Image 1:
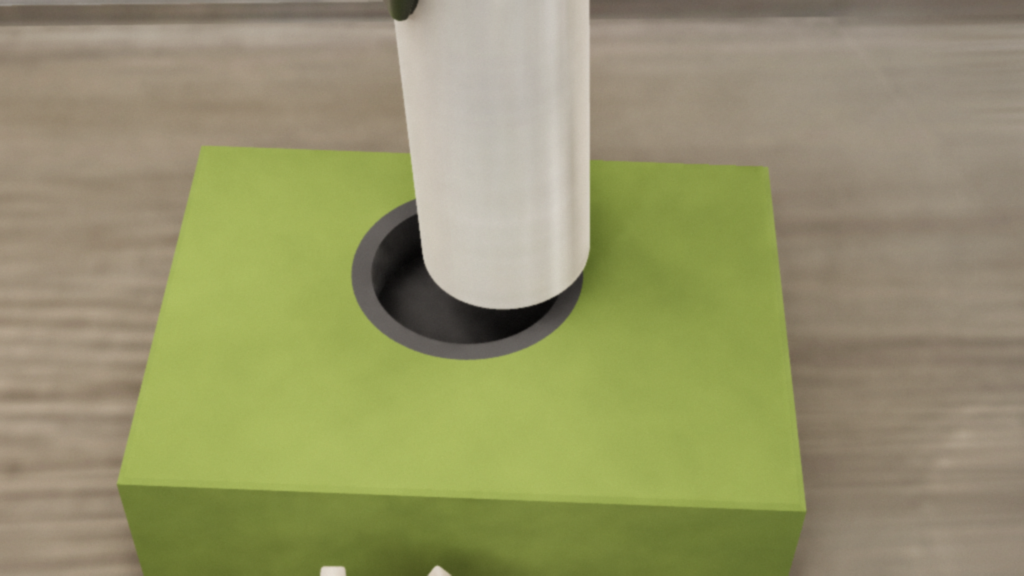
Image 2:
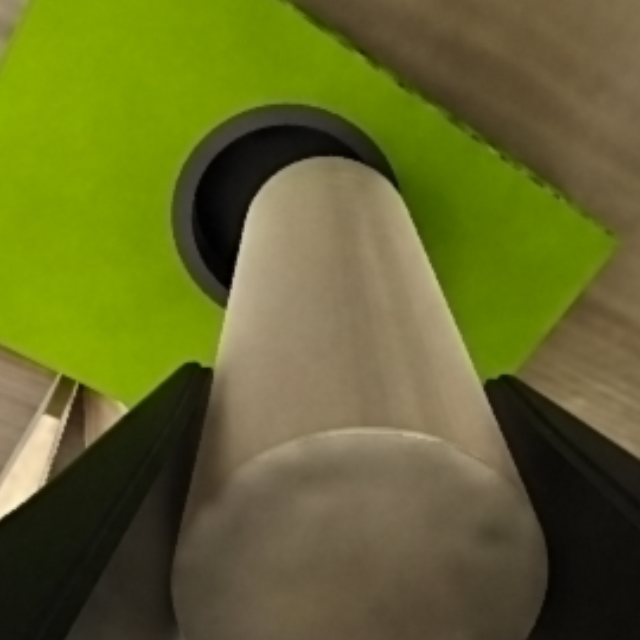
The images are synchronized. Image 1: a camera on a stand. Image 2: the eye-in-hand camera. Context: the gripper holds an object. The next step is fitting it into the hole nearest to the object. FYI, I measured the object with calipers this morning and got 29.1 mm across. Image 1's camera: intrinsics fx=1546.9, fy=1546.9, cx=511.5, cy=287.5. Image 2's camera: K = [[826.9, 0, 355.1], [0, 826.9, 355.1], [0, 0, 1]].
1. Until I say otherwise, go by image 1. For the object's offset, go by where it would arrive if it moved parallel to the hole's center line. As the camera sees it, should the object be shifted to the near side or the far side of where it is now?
the near side

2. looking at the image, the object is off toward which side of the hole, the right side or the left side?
the right side

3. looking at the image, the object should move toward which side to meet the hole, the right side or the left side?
the left side

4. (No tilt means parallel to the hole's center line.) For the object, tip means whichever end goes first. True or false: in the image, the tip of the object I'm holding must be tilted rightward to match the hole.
False

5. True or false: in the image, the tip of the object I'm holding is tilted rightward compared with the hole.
True

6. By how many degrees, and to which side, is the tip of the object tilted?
3° to the right
